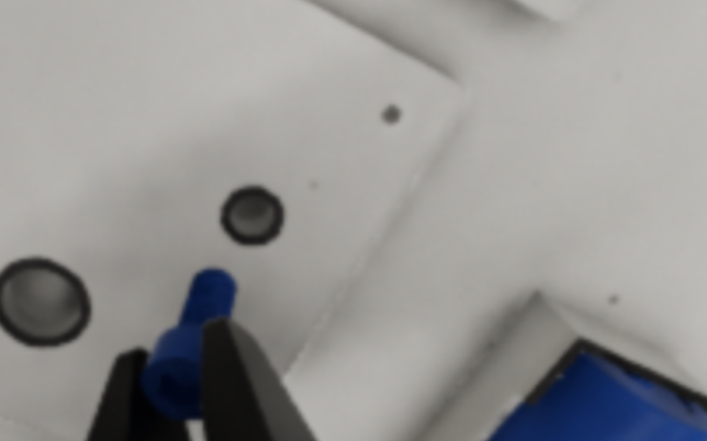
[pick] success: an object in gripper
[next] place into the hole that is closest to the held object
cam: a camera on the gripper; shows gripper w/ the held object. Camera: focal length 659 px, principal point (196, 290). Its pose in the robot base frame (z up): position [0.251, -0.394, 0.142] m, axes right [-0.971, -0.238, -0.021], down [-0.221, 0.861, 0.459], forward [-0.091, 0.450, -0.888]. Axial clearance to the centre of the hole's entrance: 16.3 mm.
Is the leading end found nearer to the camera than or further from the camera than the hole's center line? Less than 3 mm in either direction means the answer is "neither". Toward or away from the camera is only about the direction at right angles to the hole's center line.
further

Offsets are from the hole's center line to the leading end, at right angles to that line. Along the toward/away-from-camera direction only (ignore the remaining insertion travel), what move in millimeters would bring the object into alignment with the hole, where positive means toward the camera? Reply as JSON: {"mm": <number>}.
{"mm": 6.3}

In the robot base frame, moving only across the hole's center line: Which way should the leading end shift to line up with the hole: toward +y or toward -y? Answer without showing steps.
-y

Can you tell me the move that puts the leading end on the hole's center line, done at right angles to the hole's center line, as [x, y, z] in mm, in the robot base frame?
[-5.6, -8.6, 0.0]

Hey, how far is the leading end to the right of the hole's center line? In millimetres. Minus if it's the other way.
-8.2

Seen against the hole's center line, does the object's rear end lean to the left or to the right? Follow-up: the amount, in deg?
left, 9.9°

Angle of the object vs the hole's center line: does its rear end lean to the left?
yes

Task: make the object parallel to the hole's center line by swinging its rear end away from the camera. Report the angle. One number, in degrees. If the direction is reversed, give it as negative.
-5.7

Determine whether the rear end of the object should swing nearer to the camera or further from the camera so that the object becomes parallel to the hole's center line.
nearer

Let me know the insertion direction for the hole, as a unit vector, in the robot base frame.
[0.00, 0.00, -1.00]

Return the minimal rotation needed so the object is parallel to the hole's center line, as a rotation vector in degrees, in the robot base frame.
[9, -8, 0]
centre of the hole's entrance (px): (252, 217)
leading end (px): (214, 285)
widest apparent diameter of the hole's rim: 44 px
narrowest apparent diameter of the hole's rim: 41 px
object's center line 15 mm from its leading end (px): (200, 334)
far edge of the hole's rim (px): (253, 237)
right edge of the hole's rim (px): (274, 215)
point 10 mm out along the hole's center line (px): (255, 236)
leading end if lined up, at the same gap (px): (257, 250)
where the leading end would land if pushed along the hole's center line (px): (214, 249)
